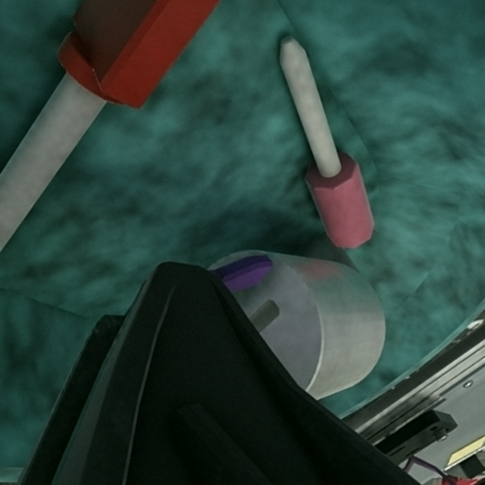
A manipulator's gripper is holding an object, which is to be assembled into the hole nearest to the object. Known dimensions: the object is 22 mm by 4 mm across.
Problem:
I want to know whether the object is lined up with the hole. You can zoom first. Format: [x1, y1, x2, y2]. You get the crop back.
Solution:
[110, 170, 340, 400]
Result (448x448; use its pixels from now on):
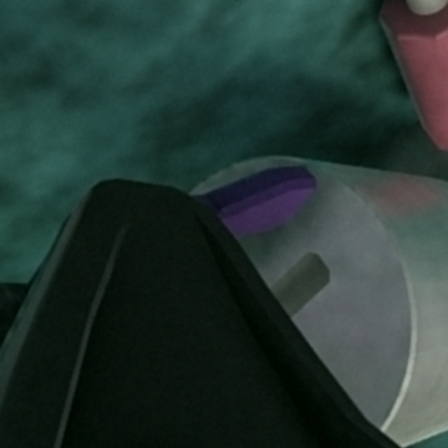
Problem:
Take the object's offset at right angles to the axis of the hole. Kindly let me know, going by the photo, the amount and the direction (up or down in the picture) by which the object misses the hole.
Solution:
Up, 10.7 mm
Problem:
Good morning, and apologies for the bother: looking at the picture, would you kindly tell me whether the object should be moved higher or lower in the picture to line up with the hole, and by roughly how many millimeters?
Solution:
Lower, by 10.7 mm
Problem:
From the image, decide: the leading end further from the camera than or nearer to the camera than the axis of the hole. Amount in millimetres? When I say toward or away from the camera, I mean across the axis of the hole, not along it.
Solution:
2.6 mm nearer
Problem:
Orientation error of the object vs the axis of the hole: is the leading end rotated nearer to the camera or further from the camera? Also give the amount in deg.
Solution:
0.7° nearer
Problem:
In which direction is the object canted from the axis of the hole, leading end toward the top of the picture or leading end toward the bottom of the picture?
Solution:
up
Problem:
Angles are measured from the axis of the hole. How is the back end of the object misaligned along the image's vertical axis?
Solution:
Tilted down
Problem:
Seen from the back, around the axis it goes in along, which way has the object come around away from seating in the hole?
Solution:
Counterclockwise
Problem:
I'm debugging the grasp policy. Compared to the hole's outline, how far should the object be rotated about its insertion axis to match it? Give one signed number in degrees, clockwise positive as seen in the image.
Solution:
5.4°
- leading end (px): (263, 234)
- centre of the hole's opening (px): (265, 317)
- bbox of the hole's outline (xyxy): [201, 247, 334, 384]
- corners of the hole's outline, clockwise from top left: (201, 354), (313, 247), (334, 277), (219, 384)
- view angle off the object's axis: 33.8°
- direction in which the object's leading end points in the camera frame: [0.55, -0.01, 0.83]
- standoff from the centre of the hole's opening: 3.4 mm
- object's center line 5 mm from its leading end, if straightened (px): (241, 233)
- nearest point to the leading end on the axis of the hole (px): (250, 318)
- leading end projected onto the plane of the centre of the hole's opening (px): (278, 234)
